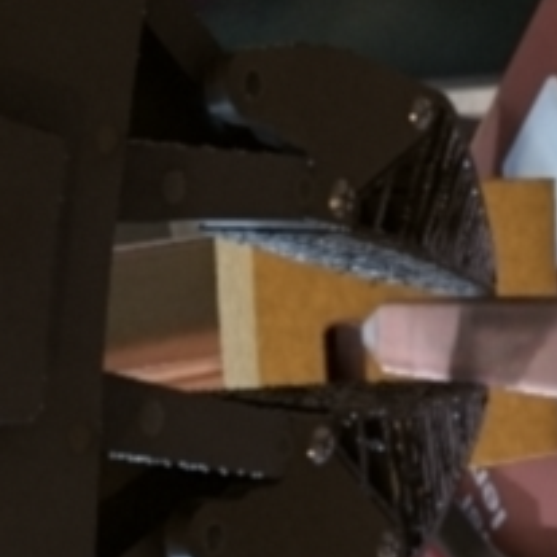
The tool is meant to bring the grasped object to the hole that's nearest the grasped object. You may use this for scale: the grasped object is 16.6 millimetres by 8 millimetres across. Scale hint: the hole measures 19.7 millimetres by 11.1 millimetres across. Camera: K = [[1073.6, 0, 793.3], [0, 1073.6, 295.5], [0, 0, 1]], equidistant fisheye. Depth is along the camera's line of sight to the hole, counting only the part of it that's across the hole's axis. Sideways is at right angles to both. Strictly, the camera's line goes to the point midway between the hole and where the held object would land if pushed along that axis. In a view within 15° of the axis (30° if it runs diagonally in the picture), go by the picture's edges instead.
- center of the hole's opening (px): (345,361)
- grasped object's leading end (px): (364,332)
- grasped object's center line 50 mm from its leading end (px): (443,337)
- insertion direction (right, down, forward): [-0.67, -0.08, 0.74]
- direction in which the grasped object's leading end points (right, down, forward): [-0.67, 0.01, 0.74]
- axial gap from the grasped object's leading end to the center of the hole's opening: 14.2 mm
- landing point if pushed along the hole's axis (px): (346,326)

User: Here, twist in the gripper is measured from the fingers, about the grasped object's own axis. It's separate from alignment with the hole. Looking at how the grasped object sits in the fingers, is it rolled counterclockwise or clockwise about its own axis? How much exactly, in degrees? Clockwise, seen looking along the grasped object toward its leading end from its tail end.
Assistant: counterclockwise, 4°

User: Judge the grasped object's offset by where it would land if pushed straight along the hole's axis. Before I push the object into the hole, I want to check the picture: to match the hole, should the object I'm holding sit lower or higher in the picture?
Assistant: lower

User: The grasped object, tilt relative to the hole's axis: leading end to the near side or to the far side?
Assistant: far side

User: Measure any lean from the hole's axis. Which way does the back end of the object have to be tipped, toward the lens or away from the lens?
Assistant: Away from the lens

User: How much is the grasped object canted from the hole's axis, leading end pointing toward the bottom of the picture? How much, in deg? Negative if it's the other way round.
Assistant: +4

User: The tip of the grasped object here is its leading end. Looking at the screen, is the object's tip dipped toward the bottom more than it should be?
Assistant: Yes
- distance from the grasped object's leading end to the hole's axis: 8.9 mm
